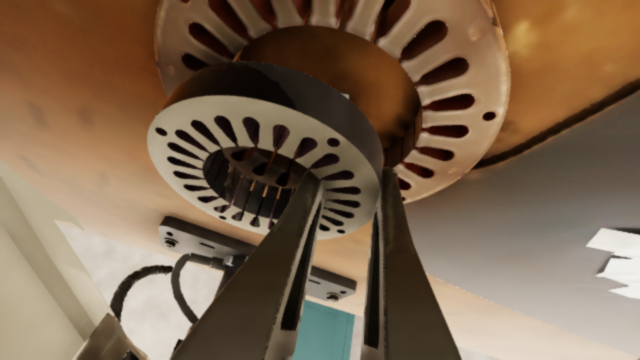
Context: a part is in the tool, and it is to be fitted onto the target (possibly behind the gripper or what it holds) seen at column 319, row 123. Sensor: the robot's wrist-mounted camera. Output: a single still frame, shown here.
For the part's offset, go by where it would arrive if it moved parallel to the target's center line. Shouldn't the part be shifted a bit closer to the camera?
Yes
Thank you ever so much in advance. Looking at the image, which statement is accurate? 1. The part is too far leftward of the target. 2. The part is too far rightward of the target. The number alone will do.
1
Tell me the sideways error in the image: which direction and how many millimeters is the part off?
Left, 12 mm
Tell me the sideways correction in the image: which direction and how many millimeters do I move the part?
Right, 12 mm
